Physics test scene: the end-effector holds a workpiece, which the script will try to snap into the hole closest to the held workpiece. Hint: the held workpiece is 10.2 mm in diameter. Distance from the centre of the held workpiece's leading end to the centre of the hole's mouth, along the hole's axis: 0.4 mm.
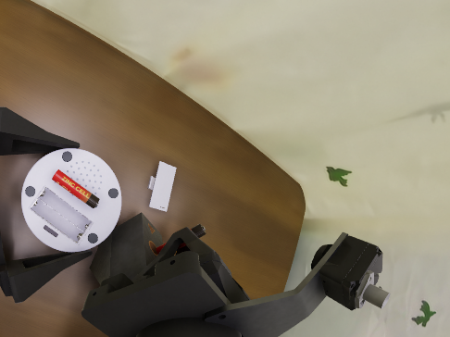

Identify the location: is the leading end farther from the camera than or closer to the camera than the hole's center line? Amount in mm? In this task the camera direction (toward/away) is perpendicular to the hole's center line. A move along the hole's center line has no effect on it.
Unclear from this view: probably between 1 mm farther and 13 mm farther. A closer look or another angle would help.
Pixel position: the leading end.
(158, 253)
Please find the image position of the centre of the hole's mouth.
(153, 248)
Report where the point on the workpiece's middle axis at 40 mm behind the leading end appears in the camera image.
(199, 230)
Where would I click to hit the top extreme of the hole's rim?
(150, 242)
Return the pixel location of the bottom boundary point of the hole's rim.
(157, 254)
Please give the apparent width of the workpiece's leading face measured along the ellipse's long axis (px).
12 px
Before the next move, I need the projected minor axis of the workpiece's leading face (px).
4 px
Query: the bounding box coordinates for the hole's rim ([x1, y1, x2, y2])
[149, 241, 158, 254]
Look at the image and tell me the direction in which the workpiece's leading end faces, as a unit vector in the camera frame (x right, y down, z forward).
[-0.85, 0.52, 0.09]
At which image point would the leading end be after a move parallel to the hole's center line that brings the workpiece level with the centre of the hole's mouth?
(158, 253)
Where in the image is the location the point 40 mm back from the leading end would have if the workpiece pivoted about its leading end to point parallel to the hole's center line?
(199, 230)
